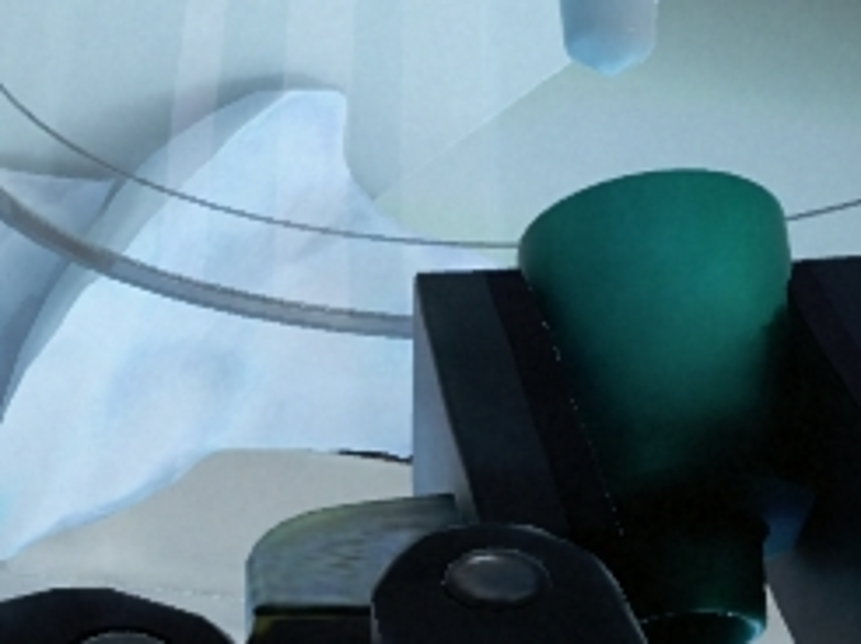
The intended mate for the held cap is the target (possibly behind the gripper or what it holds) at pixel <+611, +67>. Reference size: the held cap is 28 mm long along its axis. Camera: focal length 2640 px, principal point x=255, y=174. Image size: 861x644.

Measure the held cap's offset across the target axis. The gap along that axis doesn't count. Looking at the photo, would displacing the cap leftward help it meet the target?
Yes
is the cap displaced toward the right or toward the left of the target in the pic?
toward the right
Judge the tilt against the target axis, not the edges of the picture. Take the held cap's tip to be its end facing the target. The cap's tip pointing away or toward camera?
away
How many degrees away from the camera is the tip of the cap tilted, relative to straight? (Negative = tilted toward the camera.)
5.0°
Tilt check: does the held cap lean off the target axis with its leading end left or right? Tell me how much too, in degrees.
left, 0.8°
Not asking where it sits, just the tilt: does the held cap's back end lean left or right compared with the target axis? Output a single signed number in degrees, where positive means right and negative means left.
+0.8
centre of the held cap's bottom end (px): x=647, y=227
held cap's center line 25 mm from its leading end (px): x=679, y=596
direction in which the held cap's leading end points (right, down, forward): [-0.01, -0.88, 0.48]
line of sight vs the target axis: 64.3°
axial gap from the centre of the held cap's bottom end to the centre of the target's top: 12 mm
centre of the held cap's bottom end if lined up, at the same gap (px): x=622, y=229
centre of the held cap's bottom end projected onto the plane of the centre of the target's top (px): x=636, y=65
